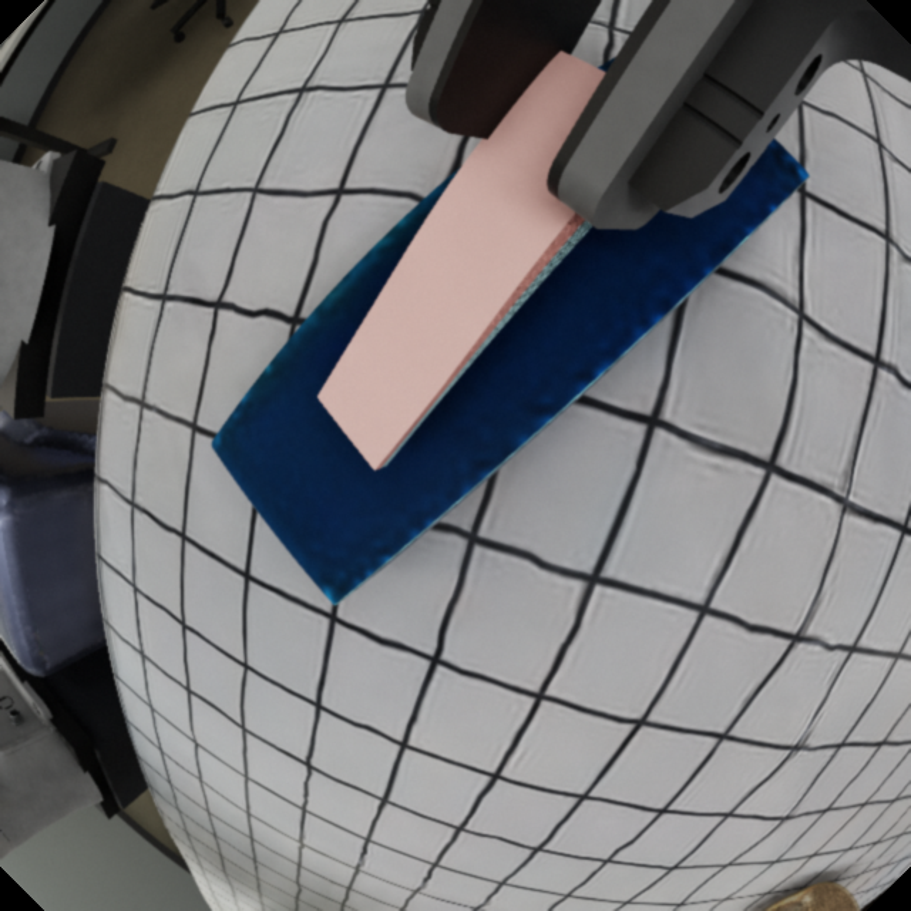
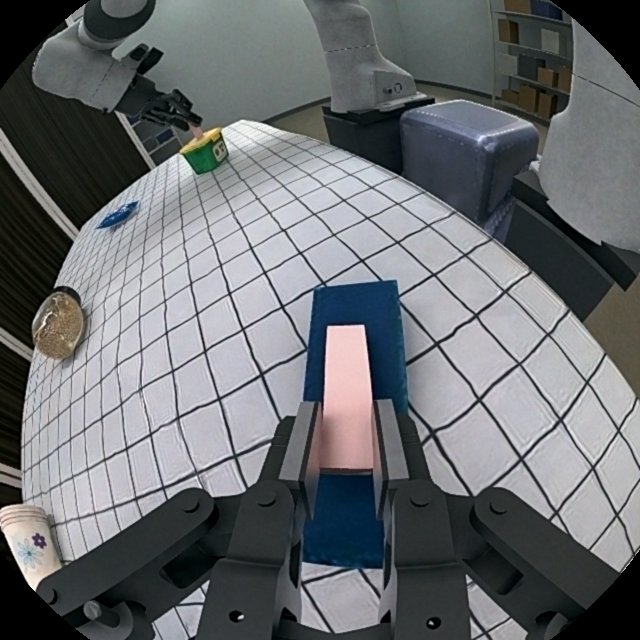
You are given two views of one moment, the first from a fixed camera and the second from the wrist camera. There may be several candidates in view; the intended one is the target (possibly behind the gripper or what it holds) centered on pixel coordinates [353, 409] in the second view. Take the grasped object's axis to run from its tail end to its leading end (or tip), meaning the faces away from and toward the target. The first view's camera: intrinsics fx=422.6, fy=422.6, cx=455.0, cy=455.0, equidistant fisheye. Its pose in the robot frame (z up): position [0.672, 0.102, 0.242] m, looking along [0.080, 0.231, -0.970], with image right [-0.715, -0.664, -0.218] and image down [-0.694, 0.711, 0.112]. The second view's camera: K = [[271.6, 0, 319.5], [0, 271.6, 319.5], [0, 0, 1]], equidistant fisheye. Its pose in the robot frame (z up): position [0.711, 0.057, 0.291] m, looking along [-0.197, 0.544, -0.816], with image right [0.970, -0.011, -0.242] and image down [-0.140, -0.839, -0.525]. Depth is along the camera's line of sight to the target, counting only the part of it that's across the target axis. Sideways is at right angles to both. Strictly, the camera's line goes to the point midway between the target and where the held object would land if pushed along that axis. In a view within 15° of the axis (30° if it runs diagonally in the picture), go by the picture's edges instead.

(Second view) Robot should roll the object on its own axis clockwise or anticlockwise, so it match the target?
clockwise
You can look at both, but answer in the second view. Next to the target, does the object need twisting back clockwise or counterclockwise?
clockwise
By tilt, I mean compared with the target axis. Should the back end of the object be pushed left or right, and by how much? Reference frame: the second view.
Left, 12°
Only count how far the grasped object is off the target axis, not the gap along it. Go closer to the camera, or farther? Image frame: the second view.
Closer.
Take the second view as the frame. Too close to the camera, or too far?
Too far.
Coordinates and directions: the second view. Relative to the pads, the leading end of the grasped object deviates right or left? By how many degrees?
right, 1 degree
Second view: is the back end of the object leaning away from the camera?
yes
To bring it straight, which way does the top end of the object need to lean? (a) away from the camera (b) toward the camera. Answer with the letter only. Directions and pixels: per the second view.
b
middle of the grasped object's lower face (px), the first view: (478,269)
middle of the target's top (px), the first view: (503,280)
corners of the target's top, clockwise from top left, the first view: (207,444), (647,36), (814,175), (332,610)
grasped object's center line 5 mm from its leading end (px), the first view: (464,263)
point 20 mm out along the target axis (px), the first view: (488,244)
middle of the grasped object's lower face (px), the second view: (346,392)
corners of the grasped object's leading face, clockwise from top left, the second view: (328,332), (365,330), (372,474), (319,475)
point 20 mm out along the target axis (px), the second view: (347,398)
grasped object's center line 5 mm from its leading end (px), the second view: (346,386)
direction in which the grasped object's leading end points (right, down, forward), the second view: [0.12, 0.72, 0.68]
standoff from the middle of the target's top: 16.6 mm
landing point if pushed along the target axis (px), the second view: (352,402)
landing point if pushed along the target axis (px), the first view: (492,295)
